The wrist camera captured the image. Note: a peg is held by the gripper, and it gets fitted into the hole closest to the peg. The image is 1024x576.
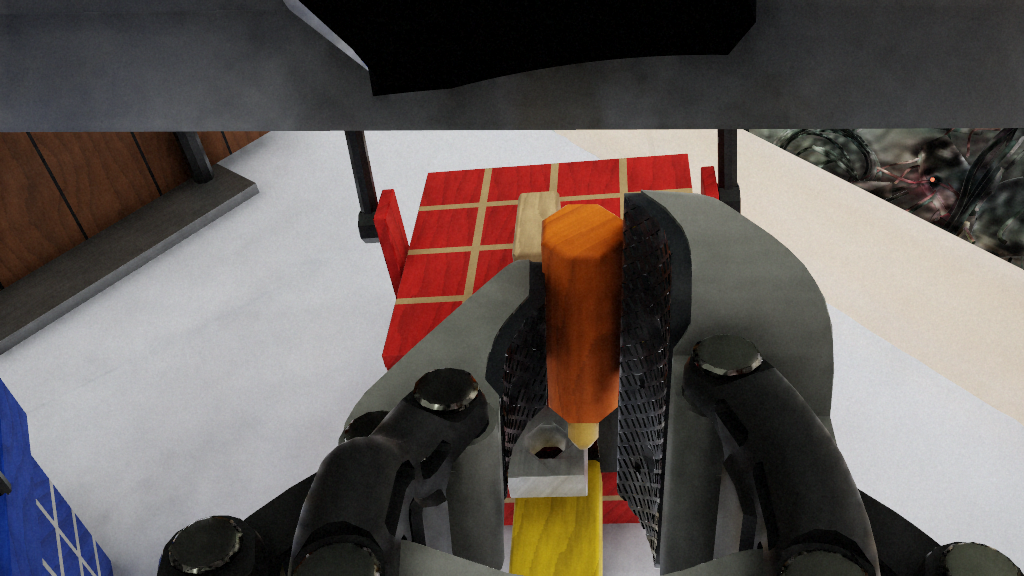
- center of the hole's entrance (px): [546, 441]
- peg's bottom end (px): [583, 443]
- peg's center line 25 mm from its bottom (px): [583, 365]
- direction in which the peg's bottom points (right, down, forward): [0.06, 0.70, 0.71]
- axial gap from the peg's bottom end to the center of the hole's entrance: 3 mm
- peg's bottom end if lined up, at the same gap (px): [545, 433]
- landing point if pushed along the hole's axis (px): [584, 452]
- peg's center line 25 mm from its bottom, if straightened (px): [571, 357]
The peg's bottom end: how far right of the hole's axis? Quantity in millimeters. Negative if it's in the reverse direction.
7
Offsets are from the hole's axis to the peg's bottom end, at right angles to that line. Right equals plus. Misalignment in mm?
7 mm
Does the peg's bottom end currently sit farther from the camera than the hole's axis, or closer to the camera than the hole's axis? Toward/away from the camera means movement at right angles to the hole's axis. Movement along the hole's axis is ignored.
closer
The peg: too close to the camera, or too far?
Too close
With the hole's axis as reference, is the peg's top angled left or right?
right
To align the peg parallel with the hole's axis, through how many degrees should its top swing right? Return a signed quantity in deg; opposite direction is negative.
-4.2
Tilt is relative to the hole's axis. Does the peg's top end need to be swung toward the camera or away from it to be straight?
The top end needs to be swung away from the camera.
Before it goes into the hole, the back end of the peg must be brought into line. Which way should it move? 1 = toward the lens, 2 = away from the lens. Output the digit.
2
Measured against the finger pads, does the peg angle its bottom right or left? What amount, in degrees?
0.0°
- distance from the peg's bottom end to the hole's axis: 8 mm
